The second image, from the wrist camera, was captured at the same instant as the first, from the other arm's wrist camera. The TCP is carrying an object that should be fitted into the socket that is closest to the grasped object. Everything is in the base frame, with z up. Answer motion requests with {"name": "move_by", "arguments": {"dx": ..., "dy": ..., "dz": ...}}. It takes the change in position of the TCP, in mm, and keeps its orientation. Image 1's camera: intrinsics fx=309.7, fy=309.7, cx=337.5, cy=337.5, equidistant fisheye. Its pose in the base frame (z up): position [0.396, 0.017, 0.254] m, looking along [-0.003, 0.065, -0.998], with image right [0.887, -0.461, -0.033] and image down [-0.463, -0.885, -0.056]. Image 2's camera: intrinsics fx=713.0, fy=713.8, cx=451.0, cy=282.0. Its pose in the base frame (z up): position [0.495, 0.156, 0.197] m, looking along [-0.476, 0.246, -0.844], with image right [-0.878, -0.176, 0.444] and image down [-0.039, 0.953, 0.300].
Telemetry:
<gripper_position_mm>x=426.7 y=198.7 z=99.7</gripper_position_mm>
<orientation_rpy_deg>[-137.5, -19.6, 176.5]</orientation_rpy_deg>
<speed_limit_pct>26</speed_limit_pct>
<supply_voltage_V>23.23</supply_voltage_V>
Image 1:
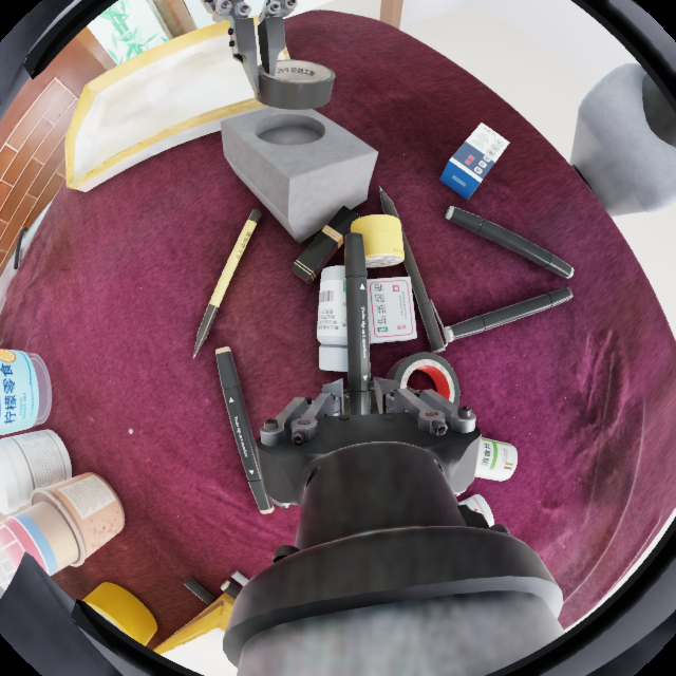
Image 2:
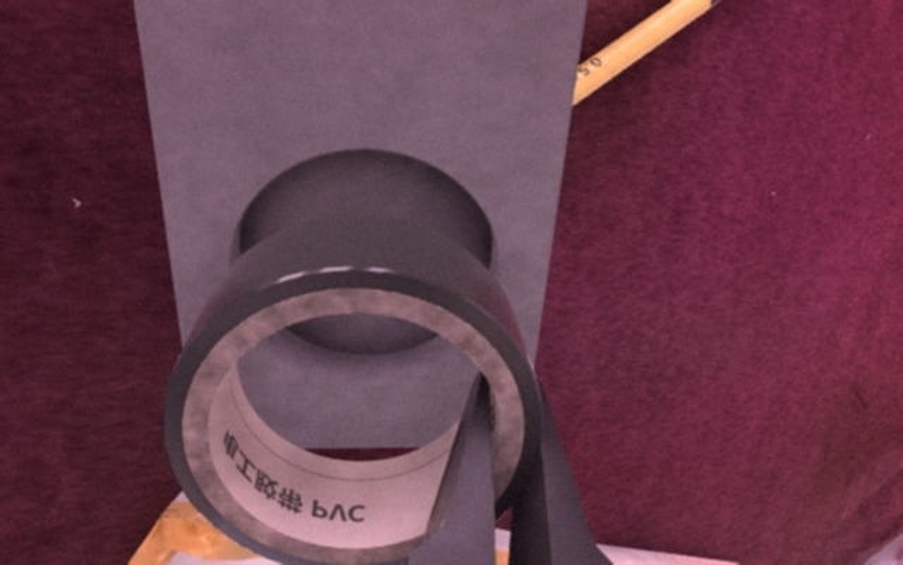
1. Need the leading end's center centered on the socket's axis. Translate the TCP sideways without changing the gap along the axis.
{"name": "move_by", "arguments": {"dx": -0.2, "dy": -0.7, "dz": 0.2}}
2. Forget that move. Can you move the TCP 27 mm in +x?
{"name": "move_by", "arguments": {"dx": 27.0, "dy": 0.0, "dz": 0.0}}
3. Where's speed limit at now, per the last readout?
26%
